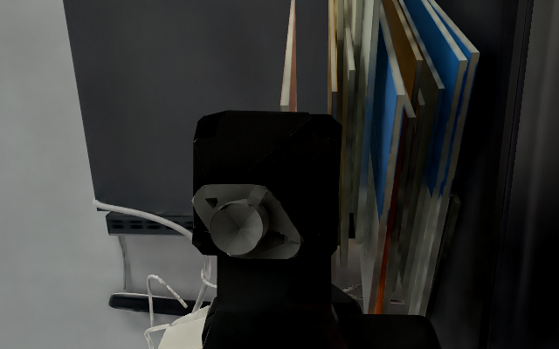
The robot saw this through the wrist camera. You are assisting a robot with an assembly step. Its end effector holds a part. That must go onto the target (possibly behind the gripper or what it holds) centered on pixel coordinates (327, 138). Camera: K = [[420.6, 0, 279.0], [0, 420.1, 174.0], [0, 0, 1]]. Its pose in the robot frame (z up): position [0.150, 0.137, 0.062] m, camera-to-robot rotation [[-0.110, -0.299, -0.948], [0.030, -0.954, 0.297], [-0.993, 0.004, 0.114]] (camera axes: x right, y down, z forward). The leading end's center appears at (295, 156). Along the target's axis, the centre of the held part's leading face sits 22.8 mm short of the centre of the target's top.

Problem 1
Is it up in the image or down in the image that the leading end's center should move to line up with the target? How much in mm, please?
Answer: Up, 12.9 mm
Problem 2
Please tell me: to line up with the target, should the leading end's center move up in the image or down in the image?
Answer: Up
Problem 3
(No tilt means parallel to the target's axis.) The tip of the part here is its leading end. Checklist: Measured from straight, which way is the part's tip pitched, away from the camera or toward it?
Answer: The tip is pitched 4° away from the camera.
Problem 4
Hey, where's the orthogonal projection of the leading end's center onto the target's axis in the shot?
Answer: (297, 138)
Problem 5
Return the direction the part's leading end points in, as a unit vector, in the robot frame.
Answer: [-0.06, 0.02, -1.00]
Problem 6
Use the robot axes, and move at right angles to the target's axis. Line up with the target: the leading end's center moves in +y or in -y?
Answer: +y
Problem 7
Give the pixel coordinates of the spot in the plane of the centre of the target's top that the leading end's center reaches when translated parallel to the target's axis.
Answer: (327, 155)
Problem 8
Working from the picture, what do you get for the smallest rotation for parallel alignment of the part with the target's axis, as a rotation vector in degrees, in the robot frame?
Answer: [-1, -3, 0]
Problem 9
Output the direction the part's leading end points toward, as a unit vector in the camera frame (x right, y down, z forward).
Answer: [1.00, -0.01, -0.05]
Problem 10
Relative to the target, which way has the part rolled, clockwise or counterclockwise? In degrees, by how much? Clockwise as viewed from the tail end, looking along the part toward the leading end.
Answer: Counterclockwise, 10 deg
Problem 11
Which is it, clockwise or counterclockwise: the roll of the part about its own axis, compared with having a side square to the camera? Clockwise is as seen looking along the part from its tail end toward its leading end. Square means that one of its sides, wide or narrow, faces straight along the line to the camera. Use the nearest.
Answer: Clockwise
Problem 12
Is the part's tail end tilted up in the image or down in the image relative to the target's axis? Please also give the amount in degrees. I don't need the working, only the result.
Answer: 0 deg
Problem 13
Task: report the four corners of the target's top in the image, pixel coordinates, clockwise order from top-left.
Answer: (327, 32), (327, 187), (328, 281), (327, 112)
